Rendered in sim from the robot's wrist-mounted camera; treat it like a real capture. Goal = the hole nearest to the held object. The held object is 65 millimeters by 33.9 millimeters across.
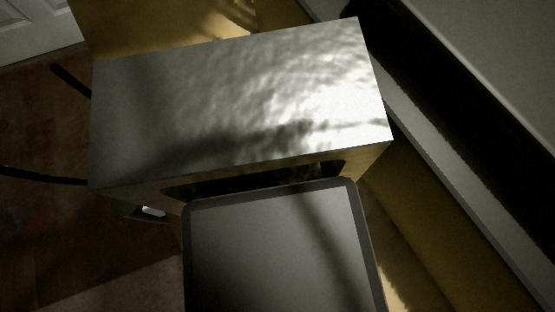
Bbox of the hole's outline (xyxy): [151, 157, 348, 204]
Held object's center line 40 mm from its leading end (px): (285, 302)
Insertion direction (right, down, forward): [-0.15, -0.94, 0.30]
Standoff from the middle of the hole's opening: 5 mm
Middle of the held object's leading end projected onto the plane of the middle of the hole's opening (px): (267, 182)
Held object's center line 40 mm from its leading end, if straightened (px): (285, 302)
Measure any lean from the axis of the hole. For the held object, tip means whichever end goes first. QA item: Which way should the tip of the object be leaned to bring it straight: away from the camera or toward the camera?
The tip should be leaned 3° toward the camera.
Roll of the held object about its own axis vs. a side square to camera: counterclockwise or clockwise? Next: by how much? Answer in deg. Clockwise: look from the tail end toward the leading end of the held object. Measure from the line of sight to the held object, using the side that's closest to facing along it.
Counterclockwise, 3°
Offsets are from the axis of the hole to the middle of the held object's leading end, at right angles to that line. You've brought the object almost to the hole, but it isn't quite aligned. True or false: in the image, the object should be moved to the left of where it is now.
True
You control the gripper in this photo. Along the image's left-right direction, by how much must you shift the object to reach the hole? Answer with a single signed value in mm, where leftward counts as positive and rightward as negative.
+5 mm
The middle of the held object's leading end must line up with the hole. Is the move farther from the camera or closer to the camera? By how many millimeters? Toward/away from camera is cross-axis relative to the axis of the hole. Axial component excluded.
Farther, 1 mm
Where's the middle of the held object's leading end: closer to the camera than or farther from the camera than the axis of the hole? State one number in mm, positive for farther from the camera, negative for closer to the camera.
-1
